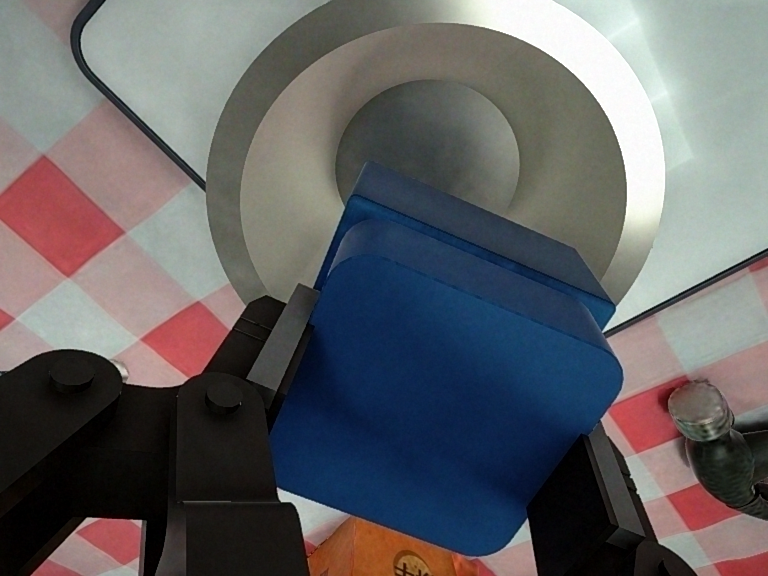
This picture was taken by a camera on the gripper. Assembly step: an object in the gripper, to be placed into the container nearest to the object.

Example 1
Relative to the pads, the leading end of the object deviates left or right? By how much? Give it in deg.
left, 1 degree

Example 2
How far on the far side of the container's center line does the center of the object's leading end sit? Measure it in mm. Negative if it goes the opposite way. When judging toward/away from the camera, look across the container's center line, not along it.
15

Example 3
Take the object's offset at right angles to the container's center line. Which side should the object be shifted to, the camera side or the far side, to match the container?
The camera side, 15 mm.

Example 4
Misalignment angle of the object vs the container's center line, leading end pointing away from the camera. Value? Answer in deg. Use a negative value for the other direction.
10

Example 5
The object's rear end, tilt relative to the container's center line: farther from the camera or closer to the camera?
closer

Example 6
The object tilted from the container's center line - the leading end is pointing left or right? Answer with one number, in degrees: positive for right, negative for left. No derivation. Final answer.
1
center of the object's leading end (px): [426, 299]
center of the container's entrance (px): [429, 230]
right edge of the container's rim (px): [624, 219]
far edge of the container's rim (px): [436, 371]
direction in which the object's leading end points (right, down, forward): [0.07, -0.41, 0.91]
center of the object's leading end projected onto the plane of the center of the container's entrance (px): [425, 270]
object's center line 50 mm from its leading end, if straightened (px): [432, 429]
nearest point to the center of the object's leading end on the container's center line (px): [431, 257]
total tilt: 10 degrees
